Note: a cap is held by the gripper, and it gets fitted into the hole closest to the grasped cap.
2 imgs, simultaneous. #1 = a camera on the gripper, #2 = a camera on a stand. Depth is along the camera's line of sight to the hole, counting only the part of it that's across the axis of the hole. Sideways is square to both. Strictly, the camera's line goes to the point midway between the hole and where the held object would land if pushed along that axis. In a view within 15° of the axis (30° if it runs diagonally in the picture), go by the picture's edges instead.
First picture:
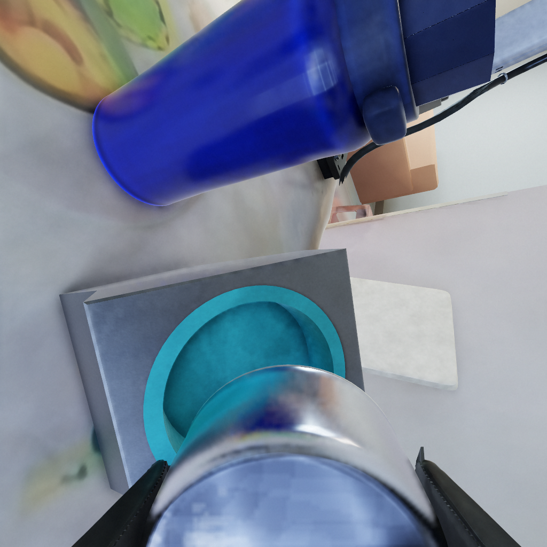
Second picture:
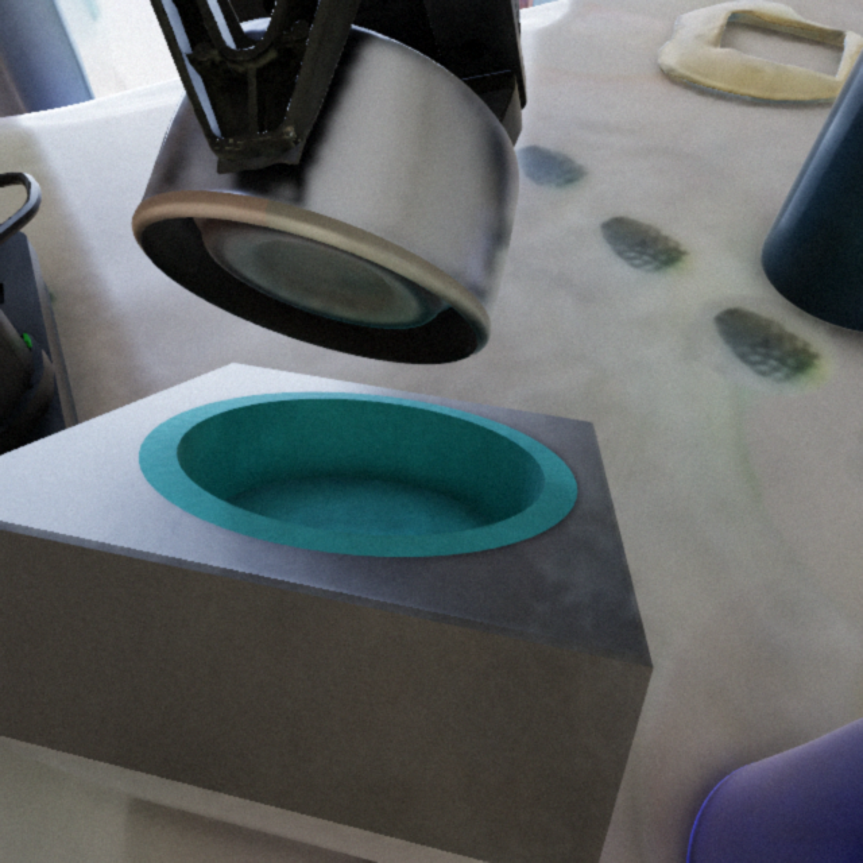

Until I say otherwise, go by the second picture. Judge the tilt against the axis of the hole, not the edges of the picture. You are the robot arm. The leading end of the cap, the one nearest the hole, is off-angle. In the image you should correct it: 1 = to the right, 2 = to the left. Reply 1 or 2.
1
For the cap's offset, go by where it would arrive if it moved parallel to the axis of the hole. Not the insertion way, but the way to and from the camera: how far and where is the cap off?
6 mm too far from the camera
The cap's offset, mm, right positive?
-13 mm
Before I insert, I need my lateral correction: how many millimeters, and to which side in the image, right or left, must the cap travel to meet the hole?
13 mm, right
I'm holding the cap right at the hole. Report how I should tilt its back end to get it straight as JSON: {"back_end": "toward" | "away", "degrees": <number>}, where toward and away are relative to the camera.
{"back_end": "toward", "degrees": 25}
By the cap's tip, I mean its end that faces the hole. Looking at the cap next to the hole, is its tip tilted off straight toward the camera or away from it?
Its tip is tilted off toward the camera.
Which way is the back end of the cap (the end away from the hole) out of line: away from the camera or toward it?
Away from the camera
